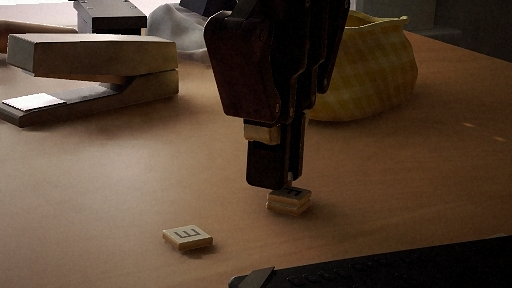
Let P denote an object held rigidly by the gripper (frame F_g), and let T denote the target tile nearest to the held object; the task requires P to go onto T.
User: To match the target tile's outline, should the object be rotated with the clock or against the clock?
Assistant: with

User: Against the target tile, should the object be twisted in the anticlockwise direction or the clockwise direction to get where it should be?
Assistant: clockwise

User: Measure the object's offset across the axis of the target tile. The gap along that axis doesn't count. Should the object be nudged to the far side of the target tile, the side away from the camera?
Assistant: No

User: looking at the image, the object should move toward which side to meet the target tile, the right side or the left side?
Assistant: the right side
